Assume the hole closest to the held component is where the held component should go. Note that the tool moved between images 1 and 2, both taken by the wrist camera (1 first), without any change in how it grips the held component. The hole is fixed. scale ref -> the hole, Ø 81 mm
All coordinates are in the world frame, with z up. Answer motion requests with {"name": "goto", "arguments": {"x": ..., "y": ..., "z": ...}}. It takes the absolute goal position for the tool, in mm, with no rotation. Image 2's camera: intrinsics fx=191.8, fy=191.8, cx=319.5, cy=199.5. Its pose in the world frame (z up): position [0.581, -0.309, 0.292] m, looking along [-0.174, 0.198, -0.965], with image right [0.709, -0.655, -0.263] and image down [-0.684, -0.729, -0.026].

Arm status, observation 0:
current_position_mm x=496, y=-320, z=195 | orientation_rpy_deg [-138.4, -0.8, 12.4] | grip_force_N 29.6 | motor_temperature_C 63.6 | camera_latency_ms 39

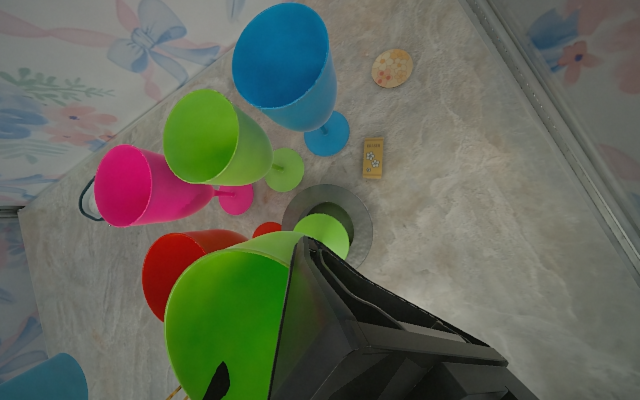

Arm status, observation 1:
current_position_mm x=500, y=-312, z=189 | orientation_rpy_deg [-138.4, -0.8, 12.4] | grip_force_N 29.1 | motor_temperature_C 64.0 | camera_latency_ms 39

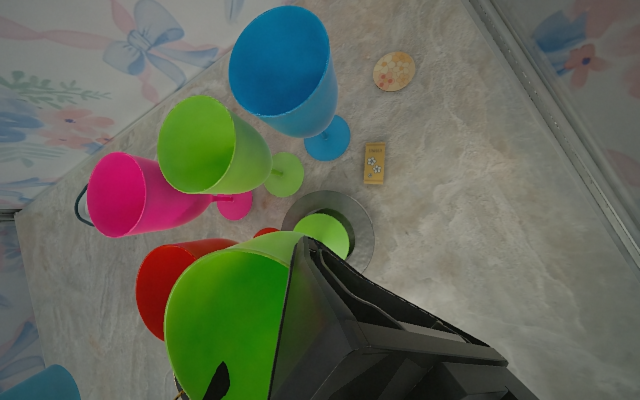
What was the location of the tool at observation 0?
x=496, y=-320, z=195

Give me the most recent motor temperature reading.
64.0 C

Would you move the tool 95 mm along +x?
{"name": "goto", "arguments": {"x": 595, "y": -312, "z": 189}}
